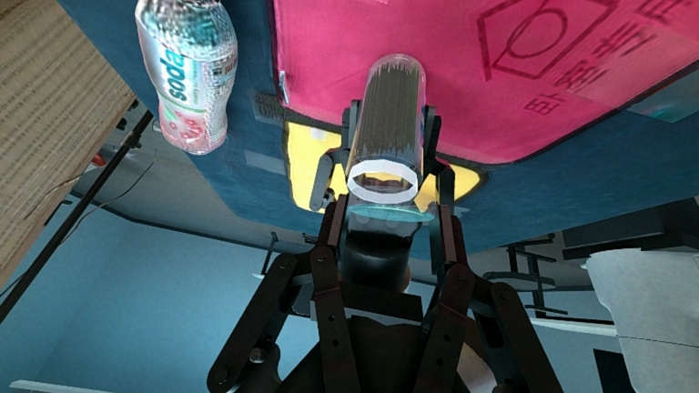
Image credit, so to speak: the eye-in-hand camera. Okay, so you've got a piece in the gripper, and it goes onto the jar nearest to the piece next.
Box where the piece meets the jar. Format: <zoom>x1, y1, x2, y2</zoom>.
<zoom>310, 80, 490, 260</zoom>
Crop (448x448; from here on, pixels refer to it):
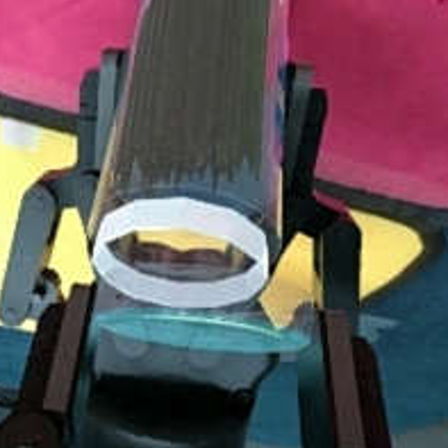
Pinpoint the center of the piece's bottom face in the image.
(202, 291)
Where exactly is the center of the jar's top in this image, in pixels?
(177, 272)
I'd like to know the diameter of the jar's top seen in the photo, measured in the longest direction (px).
174 px
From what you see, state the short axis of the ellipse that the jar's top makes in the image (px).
81 px
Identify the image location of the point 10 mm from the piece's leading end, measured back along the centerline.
(199, 328)
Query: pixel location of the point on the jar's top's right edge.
(265, 282)
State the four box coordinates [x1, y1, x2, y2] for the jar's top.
[92, 225, 266, 308]
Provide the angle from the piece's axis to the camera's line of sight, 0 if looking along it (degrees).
78°
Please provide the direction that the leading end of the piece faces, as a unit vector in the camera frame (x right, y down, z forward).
[0.13, -0.97, 0.20]
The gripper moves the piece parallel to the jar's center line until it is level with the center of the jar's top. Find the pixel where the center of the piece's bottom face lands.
(205, 267)
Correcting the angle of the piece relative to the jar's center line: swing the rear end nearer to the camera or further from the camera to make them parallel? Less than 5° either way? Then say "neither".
nearer
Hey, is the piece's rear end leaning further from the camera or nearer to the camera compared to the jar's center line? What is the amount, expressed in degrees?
further, 14°
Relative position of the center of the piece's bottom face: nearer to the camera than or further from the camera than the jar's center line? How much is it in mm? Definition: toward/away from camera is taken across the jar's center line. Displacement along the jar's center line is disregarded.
nearer, 4.6 mm
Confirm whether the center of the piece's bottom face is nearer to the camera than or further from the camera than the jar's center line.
nearer
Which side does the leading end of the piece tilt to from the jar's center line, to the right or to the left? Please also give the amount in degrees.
left, 1°
